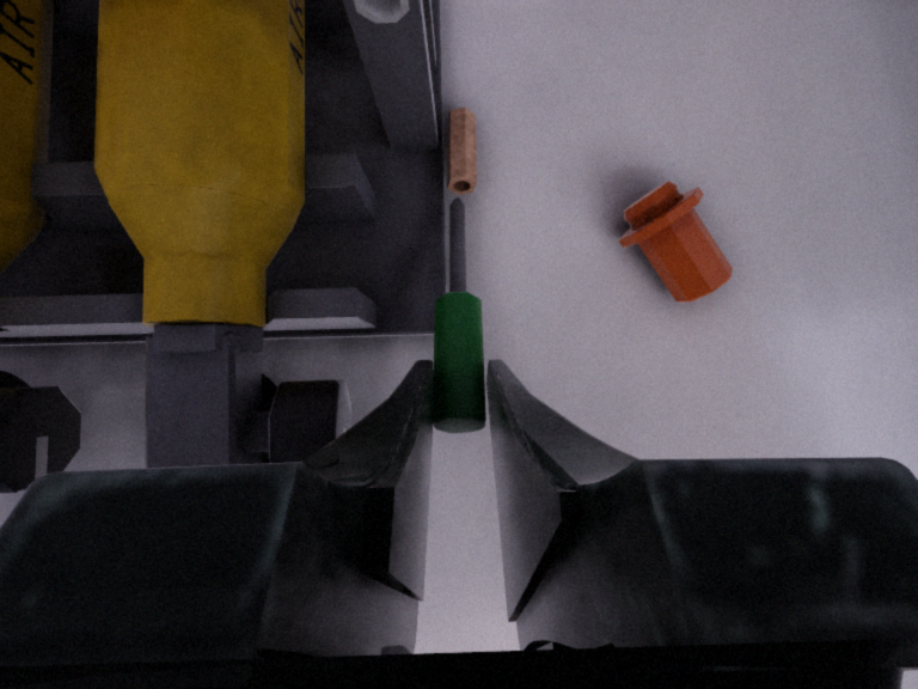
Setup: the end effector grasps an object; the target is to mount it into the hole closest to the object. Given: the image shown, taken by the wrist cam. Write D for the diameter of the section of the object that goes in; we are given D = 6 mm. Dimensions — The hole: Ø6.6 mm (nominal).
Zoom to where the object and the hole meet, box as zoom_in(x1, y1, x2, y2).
zoom_in(380, 160, 500, 280)
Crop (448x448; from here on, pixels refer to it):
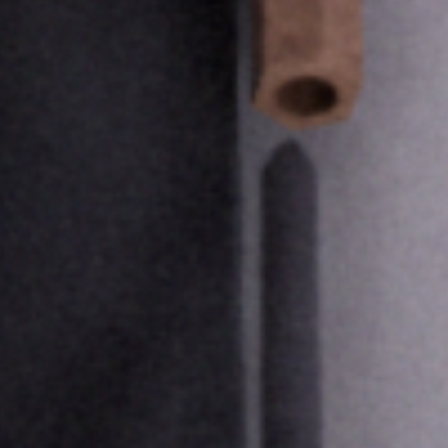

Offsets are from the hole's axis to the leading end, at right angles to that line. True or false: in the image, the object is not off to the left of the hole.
False

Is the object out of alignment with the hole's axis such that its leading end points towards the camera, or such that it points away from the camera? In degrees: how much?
Away, 10.6°

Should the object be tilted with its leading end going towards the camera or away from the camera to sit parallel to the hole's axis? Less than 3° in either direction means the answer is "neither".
Towards
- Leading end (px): [289, 147]
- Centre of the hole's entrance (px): [306, 96]
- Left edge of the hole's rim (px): [275, 97]
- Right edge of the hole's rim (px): [337, 96]
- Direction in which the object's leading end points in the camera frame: [-0.01, -0.88, 0.47]
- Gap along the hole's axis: 5.0 mm
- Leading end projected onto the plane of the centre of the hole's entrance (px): [289, 107]
